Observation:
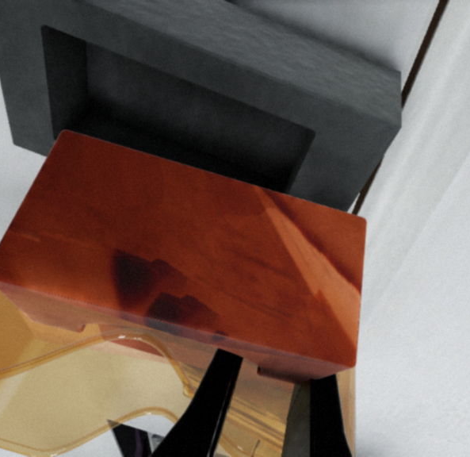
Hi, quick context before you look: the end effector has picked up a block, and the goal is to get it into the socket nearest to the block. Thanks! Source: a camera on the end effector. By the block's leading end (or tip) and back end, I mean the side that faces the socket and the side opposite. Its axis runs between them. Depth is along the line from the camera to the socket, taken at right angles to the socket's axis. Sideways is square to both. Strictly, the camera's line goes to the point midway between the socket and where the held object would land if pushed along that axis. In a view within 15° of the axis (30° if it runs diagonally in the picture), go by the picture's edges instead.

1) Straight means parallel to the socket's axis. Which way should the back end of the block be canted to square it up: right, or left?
It should be canted left.
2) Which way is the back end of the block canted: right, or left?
It's canted right.
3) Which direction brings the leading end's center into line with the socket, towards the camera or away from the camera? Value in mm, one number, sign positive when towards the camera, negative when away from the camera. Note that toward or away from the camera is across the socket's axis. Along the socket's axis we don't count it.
0
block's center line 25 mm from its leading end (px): (180, 321)
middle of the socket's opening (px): (172, 136)
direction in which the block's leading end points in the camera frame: [0.18, -0.86, 0.47]
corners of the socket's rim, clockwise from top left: (40, 22), (317, 131), (274, 224), (53, 140)
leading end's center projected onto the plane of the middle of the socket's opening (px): (230, 171)
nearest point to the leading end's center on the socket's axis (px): (147, 173)
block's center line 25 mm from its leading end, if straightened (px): (169, 304)
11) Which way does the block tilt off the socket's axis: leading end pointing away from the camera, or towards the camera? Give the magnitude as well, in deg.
towards, 12.7 degrees
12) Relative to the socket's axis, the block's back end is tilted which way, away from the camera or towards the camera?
away
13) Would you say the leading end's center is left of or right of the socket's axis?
right
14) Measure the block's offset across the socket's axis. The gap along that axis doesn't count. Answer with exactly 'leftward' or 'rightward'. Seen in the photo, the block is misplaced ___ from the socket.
rightward
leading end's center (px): (212, 210)
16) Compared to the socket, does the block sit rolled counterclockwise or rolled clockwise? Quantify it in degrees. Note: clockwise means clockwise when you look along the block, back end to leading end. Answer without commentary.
clockwise, 0.6 degrees
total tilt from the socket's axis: 15.7 degrees
